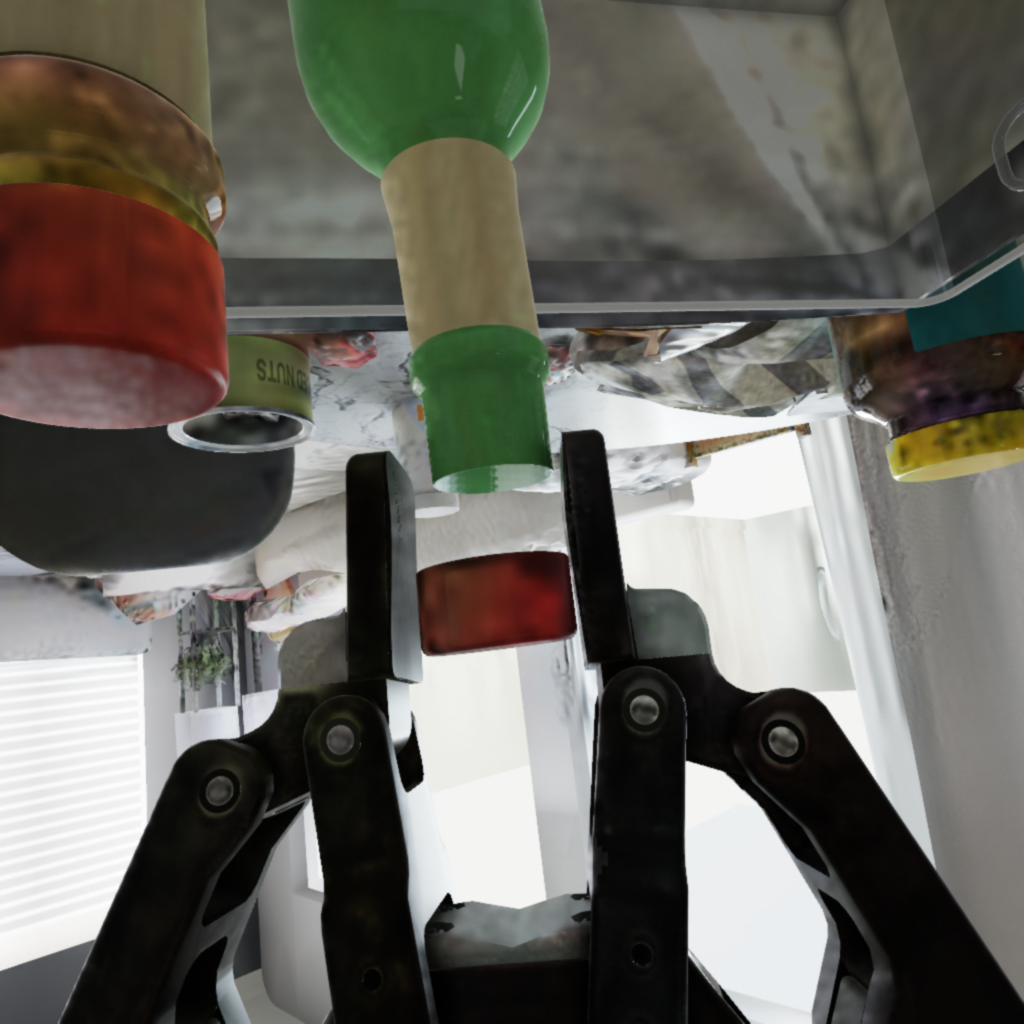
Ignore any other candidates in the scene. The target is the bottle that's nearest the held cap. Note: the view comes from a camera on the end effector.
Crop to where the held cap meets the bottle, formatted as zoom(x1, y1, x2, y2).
zoom(320, 360, 650, 690)
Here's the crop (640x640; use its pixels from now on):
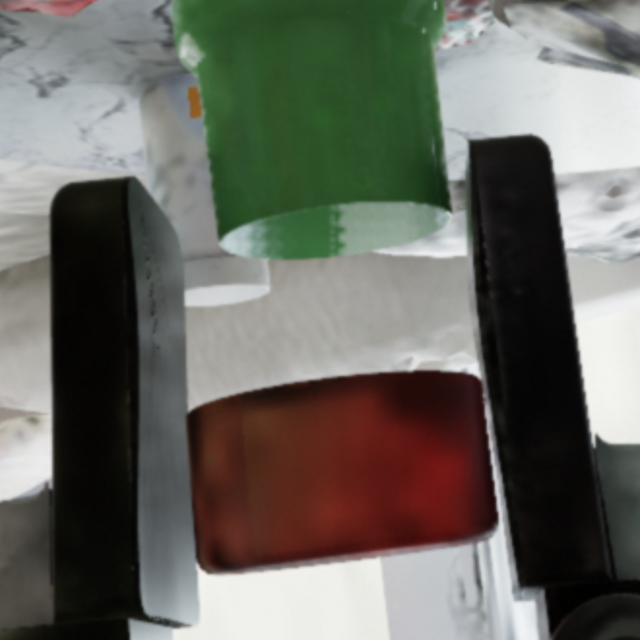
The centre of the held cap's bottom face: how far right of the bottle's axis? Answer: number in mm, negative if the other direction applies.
-1.8
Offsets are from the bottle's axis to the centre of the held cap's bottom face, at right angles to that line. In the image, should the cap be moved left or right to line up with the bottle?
Right
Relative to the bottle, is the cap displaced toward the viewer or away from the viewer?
Toward the viewer
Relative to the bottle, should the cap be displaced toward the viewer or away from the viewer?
Away from the viewer
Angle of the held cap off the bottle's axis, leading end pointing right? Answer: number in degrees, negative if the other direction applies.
0
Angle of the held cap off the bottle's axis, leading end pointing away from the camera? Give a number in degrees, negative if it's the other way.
2
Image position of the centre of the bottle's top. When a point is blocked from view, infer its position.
[336, 233]
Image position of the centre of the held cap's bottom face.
[334, 399]
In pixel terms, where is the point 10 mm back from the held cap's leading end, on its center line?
[348, 521]
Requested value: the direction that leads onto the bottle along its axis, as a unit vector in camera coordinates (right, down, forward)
[-0.12, -0.98, 0.18]
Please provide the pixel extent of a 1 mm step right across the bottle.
11.1
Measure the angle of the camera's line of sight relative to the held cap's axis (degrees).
82 deg
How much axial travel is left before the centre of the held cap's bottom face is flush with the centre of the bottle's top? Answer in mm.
15.9 mm
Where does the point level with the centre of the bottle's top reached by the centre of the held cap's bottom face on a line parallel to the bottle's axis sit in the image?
[312, 212]
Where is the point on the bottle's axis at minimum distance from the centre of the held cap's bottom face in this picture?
[356, 407]
